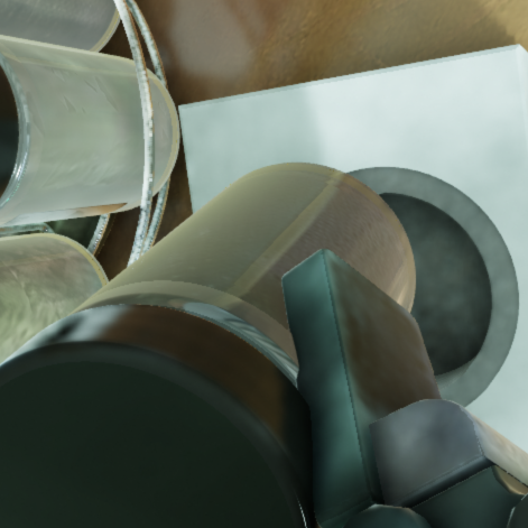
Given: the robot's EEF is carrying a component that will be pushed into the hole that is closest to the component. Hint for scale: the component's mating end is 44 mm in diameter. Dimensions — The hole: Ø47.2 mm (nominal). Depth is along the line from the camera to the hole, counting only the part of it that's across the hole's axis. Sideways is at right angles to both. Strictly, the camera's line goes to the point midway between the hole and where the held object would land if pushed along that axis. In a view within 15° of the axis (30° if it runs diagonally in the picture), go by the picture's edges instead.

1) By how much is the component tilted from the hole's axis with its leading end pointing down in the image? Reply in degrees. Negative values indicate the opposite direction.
-13

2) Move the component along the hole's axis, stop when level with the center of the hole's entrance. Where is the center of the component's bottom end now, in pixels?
(347, 255)

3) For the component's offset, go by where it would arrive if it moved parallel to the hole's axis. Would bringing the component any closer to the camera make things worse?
No

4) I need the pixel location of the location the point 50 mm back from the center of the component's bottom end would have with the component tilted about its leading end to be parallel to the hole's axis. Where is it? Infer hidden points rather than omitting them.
(197, 307)

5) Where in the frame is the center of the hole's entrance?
(383, 299)

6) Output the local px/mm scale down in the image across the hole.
4.5

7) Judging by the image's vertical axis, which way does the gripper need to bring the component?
Down

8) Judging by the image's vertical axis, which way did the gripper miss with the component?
Up

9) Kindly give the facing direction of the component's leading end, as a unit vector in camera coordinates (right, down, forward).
[0.28, -0.31, 0.91]

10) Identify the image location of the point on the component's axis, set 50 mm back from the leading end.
(226, 378)

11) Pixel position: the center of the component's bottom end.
(303, 270)

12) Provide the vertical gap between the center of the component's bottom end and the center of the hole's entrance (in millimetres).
31.5 mm
